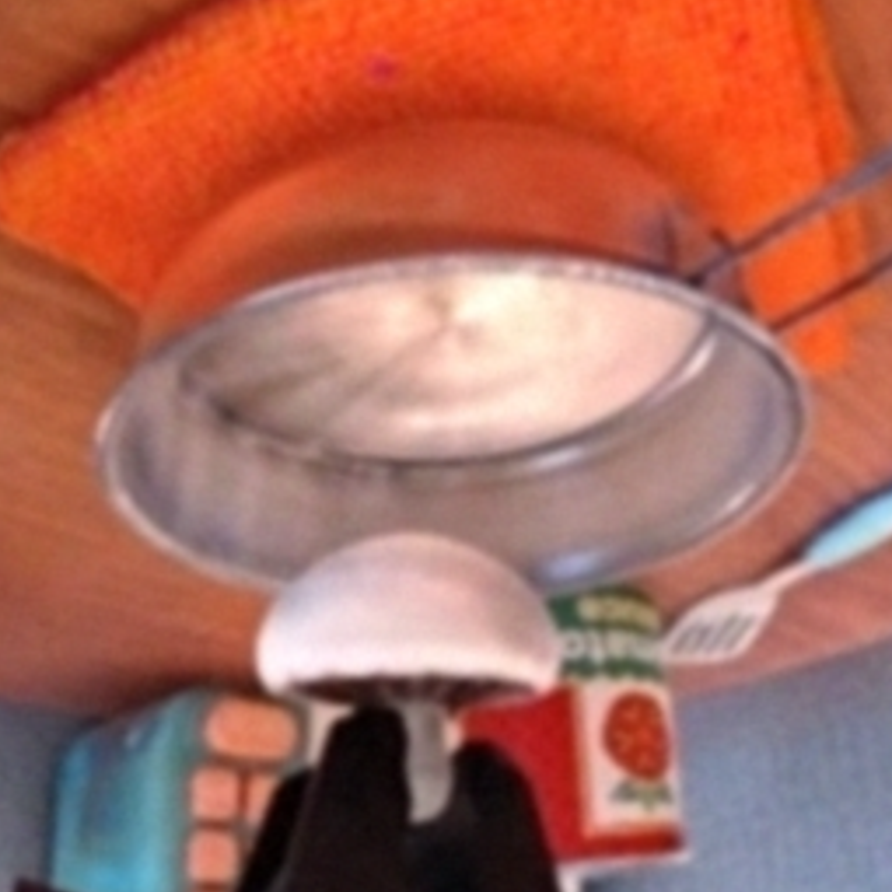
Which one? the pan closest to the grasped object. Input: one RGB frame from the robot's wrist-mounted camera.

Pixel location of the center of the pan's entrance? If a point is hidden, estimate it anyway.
[450, 489]
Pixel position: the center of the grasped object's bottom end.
[409, 538]
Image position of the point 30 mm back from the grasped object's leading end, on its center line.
[408, 732]
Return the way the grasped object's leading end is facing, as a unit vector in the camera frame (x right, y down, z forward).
[0.02, -0.94, 0.33]
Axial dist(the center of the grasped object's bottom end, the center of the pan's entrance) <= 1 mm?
Yes
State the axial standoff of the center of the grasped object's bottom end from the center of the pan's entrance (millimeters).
0.1 mm
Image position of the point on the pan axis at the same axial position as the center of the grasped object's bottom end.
[450, 489]
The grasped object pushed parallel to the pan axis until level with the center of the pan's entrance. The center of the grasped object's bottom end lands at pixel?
[409, 538]
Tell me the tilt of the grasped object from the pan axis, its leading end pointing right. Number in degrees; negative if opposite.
3.0
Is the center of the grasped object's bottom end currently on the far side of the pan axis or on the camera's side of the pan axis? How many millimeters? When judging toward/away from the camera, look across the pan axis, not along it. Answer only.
Far side, 16.2 mm
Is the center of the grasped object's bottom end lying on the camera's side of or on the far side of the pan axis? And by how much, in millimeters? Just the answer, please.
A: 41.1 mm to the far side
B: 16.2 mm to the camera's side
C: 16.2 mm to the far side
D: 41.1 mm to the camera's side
C
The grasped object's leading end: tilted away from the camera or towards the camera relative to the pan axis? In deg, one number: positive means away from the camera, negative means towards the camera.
-6.6
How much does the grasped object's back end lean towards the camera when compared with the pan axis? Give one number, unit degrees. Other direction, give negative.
-6.6
